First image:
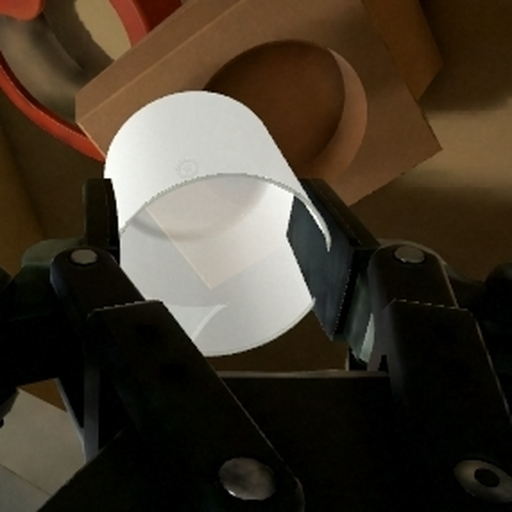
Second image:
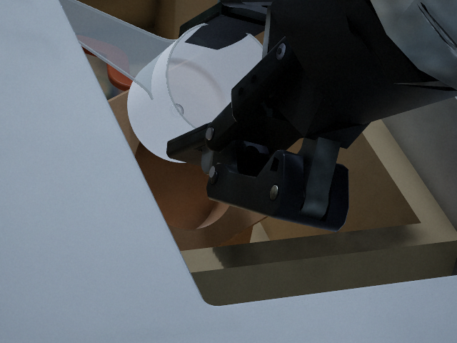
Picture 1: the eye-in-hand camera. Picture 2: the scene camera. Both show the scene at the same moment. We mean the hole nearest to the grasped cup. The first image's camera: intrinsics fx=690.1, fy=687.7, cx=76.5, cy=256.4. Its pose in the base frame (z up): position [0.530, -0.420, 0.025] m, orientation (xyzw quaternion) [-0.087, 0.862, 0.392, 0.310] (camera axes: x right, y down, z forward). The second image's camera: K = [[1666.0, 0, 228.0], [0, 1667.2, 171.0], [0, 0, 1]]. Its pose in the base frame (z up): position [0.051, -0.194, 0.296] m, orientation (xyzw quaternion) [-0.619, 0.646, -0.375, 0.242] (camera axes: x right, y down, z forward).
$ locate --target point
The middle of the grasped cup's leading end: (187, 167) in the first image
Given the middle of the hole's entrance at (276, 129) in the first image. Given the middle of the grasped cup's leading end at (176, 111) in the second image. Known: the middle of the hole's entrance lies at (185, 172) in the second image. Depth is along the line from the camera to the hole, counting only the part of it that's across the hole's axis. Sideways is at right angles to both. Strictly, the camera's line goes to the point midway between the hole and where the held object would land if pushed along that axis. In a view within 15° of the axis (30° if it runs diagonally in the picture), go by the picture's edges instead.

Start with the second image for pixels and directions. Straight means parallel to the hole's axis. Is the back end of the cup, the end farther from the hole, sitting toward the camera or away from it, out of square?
Toward the camera

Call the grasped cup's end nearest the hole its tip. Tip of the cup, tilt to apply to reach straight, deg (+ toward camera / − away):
3°

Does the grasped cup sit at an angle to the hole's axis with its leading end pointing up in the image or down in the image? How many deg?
3° down

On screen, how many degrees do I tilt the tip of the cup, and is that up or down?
3°, up

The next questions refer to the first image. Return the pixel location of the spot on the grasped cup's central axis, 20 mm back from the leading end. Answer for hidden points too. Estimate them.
(198, 205)

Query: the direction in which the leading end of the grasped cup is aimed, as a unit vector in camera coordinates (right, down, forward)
[0.00, -0.57, 0.82]

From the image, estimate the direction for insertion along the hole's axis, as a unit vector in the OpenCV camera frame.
[-0.01, -0.50, 0.86]

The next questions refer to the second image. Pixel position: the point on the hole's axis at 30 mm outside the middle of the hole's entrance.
(219, 158)

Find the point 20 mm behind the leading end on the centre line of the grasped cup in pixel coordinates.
(194, 99)

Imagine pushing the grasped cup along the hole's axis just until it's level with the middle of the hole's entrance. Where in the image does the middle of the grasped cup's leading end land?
(171, 113)

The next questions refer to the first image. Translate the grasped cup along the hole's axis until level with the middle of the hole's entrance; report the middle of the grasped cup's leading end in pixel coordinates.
(185, 162)

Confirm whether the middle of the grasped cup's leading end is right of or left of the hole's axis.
Left

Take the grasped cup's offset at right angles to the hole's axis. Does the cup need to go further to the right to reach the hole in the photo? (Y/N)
Y
